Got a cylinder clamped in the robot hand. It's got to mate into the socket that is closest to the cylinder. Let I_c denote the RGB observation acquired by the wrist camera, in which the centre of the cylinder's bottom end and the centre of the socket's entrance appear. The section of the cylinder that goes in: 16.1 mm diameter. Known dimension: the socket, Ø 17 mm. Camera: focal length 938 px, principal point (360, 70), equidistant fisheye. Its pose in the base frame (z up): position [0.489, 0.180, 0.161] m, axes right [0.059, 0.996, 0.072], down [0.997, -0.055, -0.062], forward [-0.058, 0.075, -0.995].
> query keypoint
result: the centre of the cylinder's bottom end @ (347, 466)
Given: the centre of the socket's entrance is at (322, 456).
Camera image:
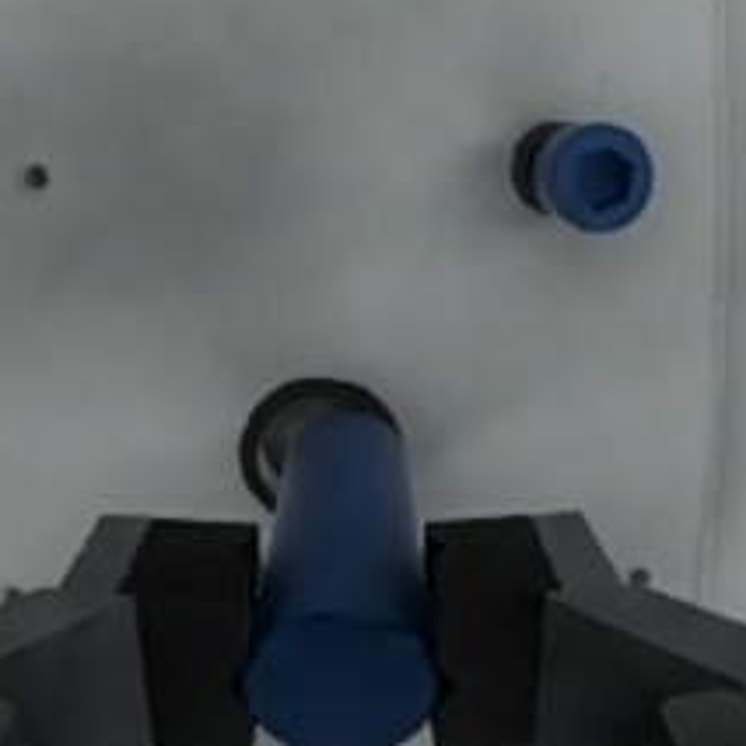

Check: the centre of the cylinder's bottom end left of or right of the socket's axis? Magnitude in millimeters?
Right, 3.1 mm
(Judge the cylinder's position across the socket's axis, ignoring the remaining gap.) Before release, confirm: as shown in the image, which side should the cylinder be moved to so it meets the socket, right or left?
Left
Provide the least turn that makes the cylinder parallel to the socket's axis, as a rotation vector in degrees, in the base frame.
[-4, -1, 0]
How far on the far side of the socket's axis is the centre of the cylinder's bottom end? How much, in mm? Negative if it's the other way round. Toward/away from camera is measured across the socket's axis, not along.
0.6
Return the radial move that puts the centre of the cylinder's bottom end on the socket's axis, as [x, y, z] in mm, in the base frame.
[-0.5, -3.1, 0.0]
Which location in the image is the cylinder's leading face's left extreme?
(286, 472)
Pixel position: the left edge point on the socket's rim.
(258, 463)
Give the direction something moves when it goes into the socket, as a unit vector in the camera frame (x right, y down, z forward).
[-0.07, 0.06, 1.00]
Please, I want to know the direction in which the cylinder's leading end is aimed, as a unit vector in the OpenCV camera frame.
[0.00, 0.04, 1.00]
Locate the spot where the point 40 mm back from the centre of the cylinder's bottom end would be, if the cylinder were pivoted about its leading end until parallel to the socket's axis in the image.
(374, 616)
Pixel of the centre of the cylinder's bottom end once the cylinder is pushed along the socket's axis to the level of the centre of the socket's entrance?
(346, 457)
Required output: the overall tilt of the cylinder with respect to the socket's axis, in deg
4.3 degrees
